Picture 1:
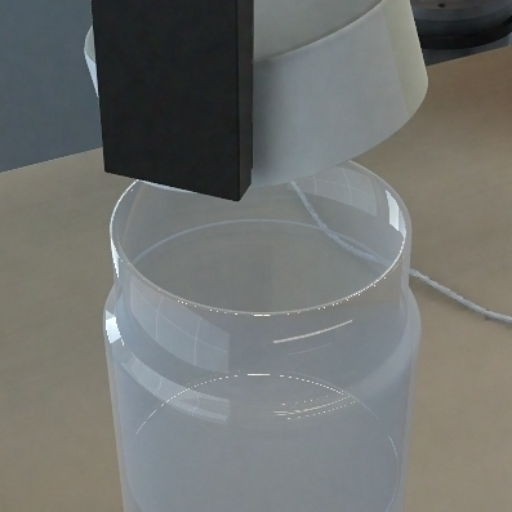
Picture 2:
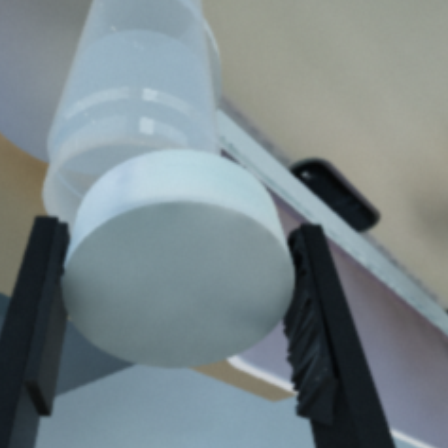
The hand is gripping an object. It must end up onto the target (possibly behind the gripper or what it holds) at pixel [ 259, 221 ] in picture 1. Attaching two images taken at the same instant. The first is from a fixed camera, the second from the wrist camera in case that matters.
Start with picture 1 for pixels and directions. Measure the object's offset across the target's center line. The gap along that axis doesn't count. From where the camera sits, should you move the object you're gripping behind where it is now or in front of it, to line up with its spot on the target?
In front

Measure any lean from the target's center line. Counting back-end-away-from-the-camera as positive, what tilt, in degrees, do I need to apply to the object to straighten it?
-5 degrees

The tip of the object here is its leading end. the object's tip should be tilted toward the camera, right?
no

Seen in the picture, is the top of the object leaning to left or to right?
left

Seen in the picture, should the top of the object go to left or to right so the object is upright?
right

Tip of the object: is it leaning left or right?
Right.

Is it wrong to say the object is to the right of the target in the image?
No
